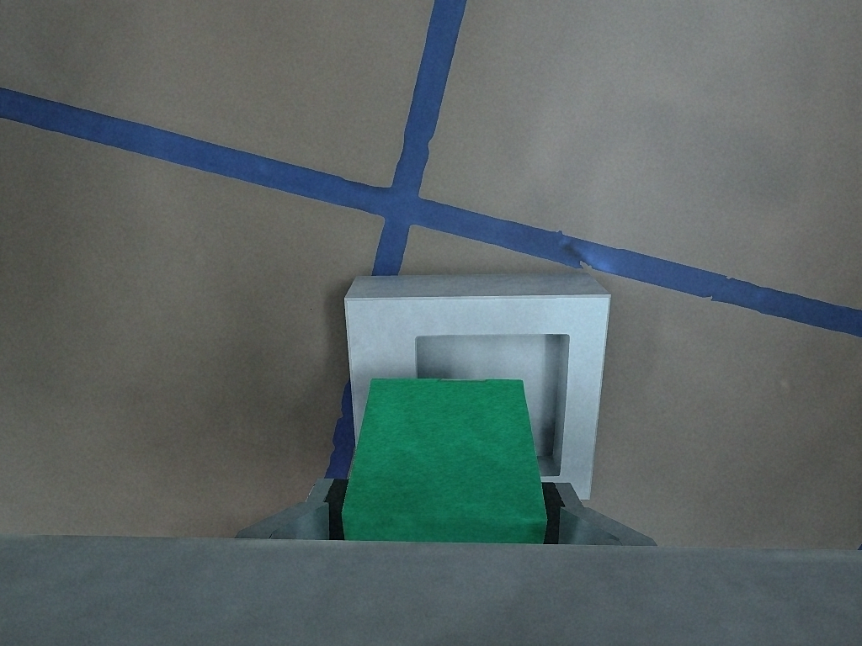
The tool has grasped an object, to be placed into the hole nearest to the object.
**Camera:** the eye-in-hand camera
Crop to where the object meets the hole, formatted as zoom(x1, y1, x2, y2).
zoom(200, 140, 680, 620)
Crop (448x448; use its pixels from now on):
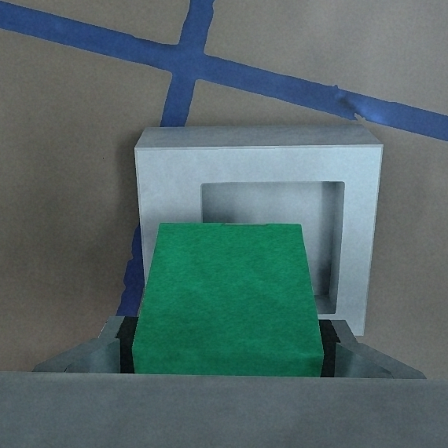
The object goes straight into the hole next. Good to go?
No. Tilt the object's back end 11.4 degrees nearer to the camera, pivoting on its leading end. Move the object 16.0 mm to the right and 2.4 mm nearer to the camera. Then guide it straight in.
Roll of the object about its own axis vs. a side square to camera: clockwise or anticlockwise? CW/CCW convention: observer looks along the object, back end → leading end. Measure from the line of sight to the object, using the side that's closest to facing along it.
clockwise
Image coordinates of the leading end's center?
(229, 281)
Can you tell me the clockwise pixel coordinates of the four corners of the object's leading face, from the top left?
(158, 222), (303, 223), (290, 332), (166, 331)
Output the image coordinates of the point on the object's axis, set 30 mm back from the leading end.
(231, 353)
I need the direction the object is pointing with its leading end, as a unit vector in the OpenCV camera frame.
[0.01, -0.52, 0.85]
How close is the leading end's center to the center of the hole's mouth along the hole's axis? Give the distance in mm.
13.4 mm
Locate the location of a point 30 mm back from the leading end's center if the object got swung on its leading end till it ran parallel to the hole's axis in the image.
(231, 338)
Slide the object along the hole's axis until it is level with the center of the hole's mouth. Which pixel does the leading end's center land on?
(228, 261)
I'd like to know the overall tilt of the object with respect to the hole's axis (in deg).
11.4 degrees
